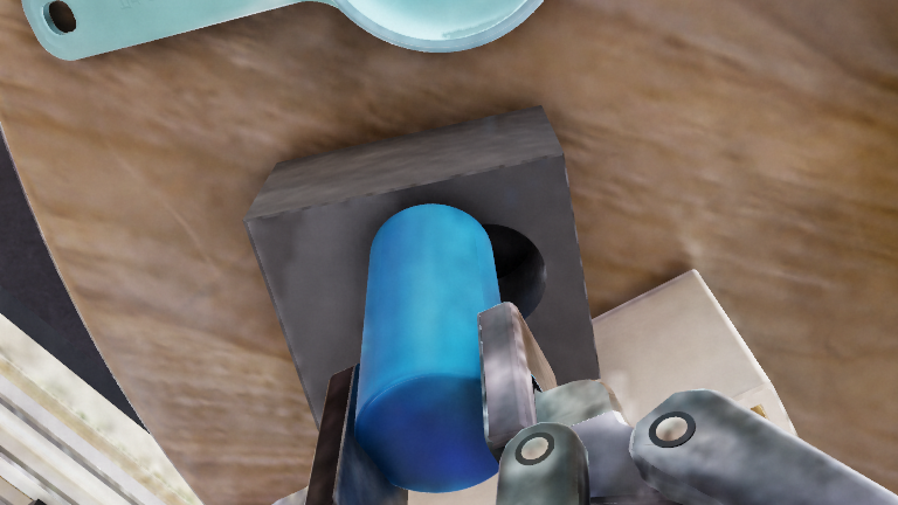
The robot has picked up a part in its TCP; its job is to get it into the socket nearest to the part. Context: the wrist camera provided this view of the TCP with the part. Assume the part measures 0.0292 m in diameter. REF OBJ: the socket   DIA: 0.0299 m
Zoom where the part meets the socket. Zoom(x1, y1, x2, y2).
zoom(230, 40, 630, 440)
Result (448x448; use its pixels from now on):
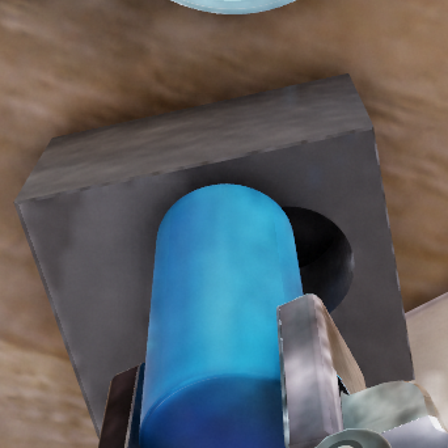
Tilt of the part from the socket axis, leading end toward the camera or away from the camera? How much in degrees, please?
toward, 6.8 deg
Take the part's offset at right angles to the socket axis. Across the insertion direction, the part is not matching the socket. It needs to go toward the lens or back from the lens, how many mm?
Back from the lens, 8.0 mm.
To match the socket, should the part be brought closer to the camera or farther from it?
Farther
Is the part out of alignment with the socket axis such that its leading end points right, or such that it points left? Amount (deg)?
left, 1.3 deg
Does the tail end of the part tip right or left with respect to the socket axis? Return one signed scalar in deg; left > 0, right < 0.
-1.3
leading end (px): (225, 243)
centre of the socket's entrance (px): (286, 269)
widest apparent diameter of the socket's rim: 137 px
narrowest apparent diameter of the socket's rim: 121 px
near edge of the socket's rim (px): (283, 206)
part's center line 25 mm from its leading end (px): (227, 312)
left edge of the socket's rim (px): (217, 272)
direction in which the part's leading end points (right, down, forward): [-0.04, -0.52, 0.85]
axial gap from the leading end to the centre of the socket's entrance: 0.0021 m
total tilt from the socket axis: 6.9 deg
